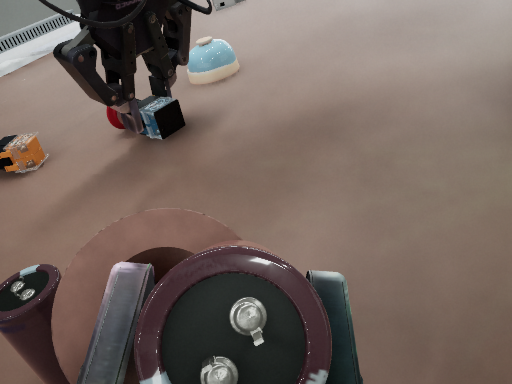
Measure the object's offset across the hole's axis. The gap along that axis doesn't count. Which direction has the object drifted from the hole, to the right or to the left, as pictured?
It has drifted to the right.
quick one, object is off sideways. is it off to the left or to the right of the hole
to the right
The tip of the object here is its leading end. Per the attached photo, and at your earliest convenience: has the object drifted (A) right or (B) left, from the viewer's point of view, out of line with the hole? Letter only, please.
A
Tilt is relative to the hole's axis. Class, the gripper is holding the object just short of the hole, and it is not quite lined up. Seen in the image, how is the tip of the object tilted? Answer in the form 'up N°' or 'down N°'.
up 23°
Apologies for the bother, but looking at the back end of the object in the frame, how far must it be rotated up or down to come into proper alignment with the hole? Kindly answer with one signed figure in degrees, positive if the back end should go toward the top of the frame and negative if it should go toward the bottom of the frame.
+23°
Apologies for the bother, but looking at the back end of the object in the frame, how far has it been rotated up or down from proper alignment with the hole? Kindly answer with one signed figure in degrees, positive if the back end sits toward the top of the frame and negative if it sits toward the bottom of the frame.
-23°
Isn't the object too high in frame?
No
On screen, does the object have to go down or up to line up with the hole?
Up
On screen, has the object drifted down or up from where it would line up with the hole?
Down
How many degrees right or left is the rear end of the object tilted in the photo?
2° left.
